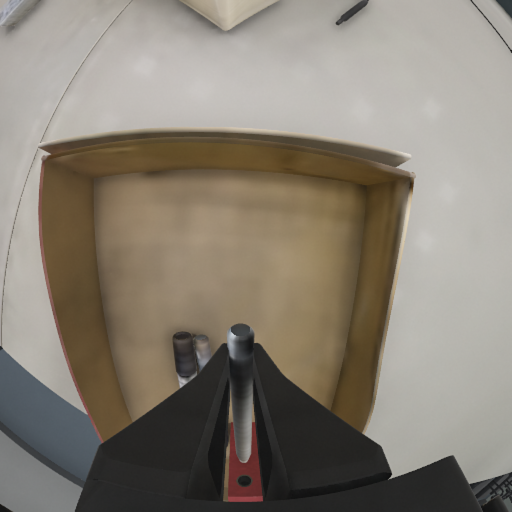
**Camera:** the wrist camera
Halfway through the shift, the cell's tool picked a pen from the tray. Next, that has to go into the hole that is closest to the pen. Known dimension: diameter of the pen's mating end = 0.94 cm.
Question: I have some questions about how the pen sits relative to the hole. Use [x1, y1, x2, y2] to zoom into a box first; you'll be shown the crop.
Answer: [190, 400, 290, 500]
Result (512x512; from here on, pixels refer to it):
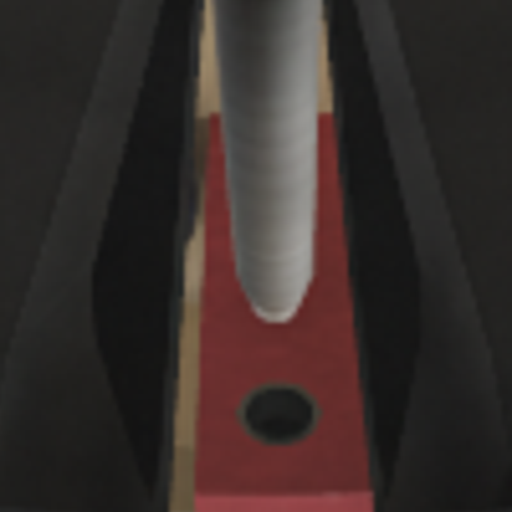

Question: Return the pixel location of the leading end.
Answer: x=275, y=306

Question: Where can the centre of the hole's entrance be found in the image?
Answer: x=278, y=413

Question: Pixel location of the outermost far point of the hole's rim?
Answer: x=277, y=387

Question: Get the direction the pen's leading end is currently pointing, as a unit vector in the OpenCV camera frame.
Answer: [-0.02, 0.91, 0.42]

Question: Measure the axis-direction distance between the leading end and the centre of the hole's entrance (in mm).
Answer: 33.3 mm

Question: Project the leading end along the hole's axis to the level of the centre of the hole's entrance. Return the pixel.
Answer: x=280, y=402

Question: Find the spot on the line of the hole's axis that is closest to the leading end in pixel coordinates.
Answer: x=274, y=318

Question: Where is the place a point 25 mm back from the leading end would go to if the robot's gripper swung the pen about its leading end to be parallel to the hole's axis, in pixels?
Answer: x=272, y=217

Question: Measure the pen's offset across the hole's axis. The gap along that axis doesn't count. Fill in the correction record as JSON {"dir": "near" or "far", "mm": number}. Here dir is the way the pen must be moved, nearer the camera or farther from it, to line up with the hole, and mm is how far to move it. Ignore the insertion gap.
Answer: {"dir": "near", "mm": 2.2}

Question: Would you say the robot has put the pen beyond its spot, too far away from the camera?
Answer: Yes

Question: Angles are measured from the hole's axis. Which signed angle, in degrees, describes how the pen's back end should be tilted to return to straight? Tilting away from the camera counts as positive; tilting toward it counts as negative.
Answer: +13°
